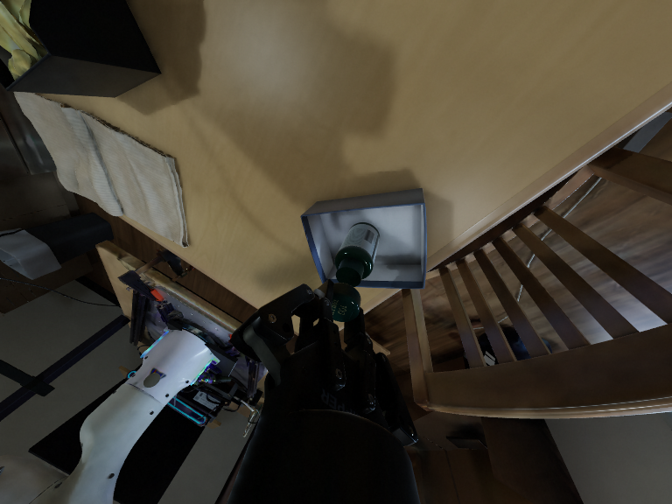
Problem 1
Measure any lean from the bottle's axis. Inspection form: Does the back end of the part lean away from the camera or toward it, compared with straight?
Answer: The back end leans 4° toward the camera.

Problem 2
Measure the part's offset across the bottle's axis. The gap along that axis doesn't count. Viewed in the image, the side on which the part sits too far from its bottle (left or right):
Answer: Right

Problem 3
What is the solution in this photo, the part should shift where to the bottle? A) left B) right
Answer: A

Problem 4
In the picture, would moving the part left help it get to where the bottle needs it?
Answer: Yes
